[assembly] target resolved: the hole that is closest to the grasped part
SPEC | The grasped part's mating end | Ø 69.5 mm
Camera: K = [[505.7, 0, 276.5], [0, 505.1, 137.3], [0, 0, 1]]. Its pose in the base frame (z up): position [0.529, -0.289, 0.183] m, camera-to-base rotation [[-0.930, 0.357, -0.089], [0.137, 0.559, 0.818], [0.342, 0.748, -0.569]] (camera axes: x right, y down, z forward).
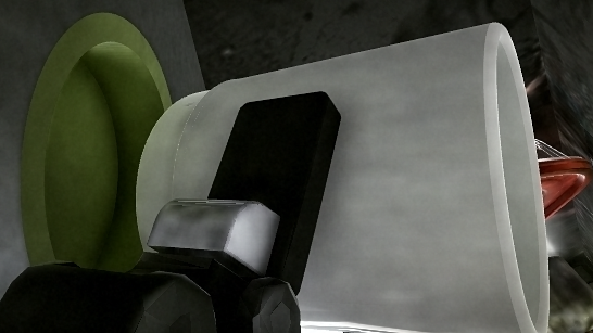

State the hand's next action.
Swing the grasped part's tail end 4 degrees toward the bottom of the picture and 23 degrees further from the camera, pivoting on its leading end. Shift the grasped part 7.5 mm toward the top of the picture and 21.1 mm nearer to the camera. Then push it straight in.
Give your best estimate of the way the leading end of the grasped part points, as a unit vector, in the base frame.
[0.78, 0.38, -0.50]
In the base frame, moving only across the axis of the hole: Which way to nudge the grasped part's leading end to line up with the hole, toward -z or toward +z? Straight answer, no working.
+z
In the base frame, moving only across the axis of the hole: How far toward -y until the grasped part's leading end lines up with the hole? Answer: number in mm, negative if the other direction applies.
22.2
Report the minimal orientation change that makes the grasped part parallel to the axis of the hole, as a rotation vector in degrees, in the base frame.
[-9, -7, -20]
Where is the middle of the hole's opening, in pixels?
[123, 173]
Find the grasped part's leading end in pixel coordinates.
[215, 200]
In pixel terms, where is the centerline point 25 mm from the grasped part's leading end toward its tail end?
[284, 195]
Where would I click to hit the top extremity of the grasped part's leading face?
[211, 95]
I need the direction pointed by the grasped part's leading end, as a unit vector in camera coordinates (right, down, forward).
[-0.85, 0.12, 0.52]
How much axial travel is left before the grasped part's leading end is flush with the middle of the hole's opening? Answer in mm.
19.9 mm
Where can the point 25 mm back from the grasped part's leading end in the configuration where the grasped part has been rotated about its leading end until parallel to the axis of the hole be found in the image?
[296, 200]
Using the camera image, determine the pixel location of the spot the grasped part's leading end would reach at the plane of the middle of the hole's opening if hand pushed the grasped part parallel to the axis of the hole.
[153, 199]
